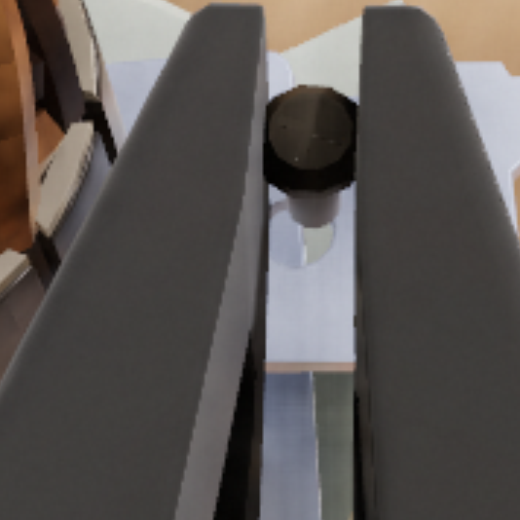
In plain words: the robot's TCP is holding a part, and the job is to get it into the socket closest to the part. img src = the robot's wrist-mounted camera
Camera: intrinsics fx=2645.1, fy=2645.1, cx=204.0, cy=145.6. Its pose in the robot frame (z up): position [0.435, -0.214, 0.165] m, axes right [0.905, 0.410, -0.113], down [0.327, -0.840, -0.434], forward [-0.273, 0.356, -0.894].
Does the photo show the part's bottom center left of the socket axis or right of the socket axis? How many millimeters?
Right, 1.2 mm
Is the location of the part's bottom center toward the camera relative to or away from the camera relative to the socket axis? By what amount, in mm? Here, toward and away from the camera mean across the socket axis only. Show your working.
Bottom at [314, 206], socket at [295, 231]
Gap along the axis ≈ 12.8 mm
Pushed straight in, it lands at [331, 303]
Its miss has a component of 77.3 px toward the camera
Scale that way ≈ 16.66 px/mm
Offset = 77.3 / 16.66 = 4.6 mm
Answer: Toward, 4.6 mm
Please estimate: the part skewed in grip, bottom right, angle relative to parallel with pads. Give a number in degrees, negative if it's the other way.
0
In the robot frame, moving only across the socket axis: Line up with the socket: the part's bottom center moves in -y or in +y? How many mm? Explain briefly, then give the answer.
Move right ≈ -1.2 mm, along [0.83, 0.55, 0.00]
Move away from the camera ≈ 4.6 mm, along [-0.55, 0.83, 0.00]
y: -1.2 × 0.55 + 4.6 × 0.83 = 3.2 mm
Answer: +y, 3.2 mm
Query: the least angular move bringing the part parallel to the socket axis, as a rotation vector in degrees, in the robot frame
[-2, -4, 0]
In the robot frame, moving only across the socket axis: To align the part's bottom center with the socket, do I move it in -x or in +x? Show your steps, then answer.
Move right ≈ -1.2 mm, along [0.83, 0.55, 0.00]
Move away from the camera ≈ 4.6 mm, along [-0.55, 0.83, 0.00]
x: -1.2 × 0.83 + 4.6 × -0.55 = -3.5 mm
Answer: -x
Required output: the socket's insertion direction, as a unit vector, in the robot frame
[0.00, 0.00, -1.00]
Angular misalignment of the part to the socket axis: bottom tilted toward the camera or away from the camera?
Away
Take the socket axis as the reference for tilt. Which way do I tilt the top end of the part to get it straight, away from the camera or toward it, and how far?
Away from the camera, 4 degrees
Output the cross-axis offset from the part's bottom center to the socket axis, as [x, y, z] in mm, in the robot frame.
[-3.6, 3.2, 0.0]
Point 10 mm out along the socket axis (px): [280, 153]
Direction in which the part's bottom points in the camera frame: [0.06, 0.38, 0.92]
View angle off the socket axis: 24°
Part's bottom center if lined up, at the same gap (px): [275, 130]
